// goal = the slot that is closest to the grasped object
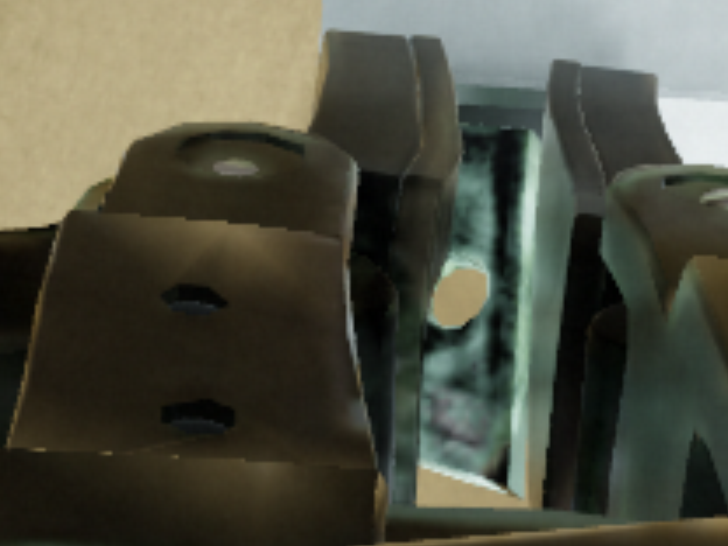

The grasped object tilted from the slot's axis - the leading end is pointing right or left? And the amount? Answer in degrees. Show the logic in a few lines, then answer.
Leading end at (469, 120)
20 mm back along its center line: (452, 408)
If it were straight, that would be at (455, 406)
The difference has a component of 2.4 px left
At about 15.18 px/mm, that's 2.4 / 15.18 = 0.2 mm
Its tail end leans asin(0.2 / 20) = 1° that way, so its leading end points right
Answer: right, 1°
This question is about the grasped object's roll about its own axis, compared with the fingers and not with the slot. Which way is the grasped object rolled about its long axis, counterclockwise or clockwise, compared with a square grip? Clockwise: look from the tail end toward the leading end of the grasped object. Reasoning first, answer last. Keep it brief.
Across its leading end, its midline runs from (403, 123) to (536, 116)
Square in the fingers, that would run from (399, 114) to (539, 125)
So it's rolled about 21° counterclockwise
Answer: counterclockwise
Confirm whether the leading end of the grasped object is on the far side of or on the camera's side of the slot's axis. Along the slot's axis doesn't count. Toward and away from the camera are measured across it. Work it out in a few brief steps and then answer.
Leading end at (469, 120), slot at (466, 120)
Gap along the axis ≈ 1.0 mm
Pushed straight in, it lands at (470, 106)
Its miss has a component of 14.4 px towards the camera
Scale that way ≈ 5.32 px/mm
Offset = 14.4 / 5.32 = 2.7 mm
Answer: camera's side
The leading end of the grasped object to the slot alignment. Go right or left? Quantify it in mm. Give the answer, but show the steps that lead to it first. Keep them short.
Leading end at (469, 120), slot at (466, 120)
Gap along the axis ≈ 1.0 mm
Pushed straight in, it lands at (470, 106)
Its miss has a component of 3.3 px right
Scale that way ≈ 14.2 px/mm
Offset = 3.3 / 14.2 = 0.2 mm
Answer: left, 0.2 mm
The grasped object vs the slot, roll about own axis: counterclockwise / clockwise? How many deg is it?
counterclockwise, 20°
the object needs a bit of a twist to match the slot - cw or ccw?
cw
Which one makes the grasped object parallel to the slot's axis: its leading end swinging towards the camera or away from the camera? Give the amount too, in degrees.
away, 1°
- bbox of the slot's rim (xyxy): [374, 98, 560, 142]
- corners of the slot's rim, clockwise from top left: (375, 98), (560, 110), (554, 142), (374, 130)
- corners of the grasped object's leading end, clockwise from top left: (396, 116), (530, 108), (542, 124), (410, 131)
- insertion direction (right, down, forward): [0.07, -0.85, 0.52]
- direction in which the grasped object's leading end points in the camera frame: [0.07, -0.86, 0.50]
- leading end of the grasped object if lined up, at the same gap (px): (465, 134)
